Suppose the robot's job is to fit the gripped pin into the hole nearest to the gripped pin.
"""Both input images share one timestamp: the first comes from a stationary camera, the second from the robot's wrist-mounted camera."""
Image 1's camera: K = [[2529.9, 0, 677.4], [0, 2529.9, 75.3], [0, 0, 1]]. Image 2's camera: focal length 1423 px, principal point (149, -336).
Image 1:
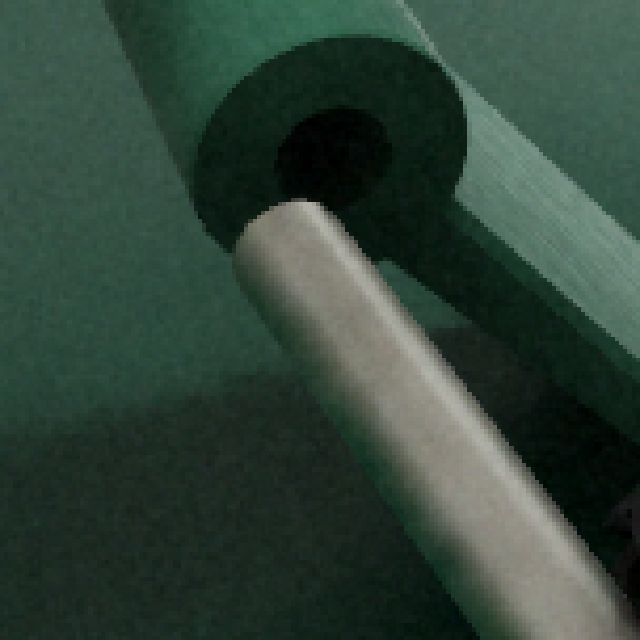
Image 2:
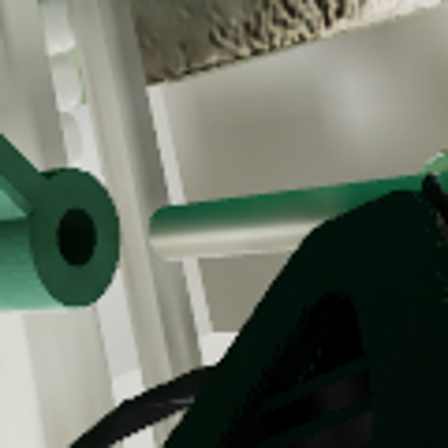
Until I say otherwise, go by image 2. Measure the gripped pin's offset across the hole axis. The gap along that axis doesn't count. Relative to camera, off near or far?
Far

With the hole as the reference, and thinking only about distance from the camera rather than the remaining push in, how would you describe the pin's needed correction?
Closer to the camera

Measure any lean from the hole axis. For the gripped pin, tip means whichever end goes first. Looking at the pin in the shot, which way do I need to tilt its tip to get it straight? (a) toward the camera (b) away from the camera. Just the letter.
a

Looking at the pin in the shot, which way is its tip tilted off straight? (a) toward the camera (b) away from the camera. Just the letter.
b

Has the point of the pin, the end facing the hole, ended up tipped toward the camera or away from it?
Away from it
